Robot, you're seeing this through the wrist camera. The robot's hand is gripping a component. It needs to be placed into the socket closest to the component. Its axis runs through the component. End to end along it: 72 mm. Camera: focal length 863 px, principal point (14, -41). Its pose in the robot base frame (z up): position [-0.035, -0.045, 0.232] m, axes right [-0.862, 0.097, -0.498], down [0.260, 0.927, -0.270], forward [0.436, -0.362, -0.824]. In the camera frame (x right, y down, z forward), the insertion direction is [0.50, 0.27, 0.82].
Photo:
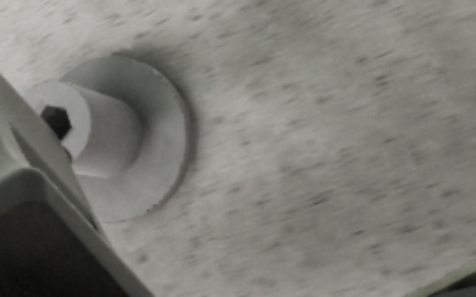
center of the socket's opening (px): (50, 123)
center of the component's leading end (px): (66, 159)
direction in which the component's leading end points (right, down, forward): [0.37, 0.17, 0.91]
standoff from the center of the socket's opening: 14 mm
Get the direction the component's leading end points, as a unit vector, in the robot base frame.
[0.12, -0.14, -0.98]
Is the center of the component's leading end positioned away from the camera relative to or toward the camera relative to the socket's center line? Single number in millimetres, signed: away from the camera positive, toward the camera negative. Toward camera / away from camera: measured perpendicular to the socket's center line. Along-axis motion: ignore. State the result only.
-14
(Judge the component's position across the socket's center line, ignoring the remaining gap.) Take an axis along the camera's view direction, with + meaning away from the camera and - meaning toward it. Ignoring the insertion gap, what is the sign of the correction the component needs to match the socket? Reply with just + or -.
+
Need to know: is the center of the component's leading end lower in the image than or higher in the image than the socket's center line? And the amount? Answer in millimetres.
7 mm lower
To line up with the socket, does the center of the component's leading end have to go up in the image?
yes
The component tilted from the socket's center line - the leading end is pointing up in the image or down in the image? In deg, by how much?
Unclear from this view: probably between 10.0 degrees up and 21.0 degrees down. A closer look or another angle would help.
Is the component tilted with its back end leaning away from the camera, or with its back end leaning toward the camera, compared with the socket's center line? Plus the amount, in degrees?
Can't tell exactly from this view: probably between 26.0 degrees toward and 4.0 degrees away. I'd look again from closer, or from another side.
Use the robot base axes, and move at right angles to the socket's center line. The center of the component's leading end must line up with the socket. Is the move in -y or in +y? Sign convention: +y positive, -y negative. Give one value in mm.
-12
